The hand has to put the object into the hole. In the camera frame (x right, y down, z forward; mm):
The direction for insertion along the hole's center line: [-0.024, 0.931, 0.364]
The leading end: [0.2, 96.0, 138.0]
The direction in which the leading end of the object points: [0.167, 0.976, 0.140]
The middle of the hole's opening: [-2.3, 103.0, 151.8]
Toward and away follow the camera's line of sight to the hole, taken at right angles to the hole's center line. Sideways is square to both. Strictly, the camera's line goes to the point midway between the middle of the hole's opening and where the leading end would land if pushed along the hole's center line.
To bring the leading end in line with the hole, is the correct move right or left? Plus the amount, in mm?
Left, 2 mm
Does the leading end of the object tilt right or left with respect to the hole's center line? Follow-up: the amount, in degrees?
Right, 11.3°
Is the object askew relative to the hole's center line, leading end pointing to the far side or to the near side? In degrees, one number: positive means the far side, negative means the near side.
-12.9
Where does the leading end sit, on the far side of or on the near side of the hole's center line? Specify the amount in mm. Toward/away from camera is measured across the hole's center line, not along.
Near side, 10 mm
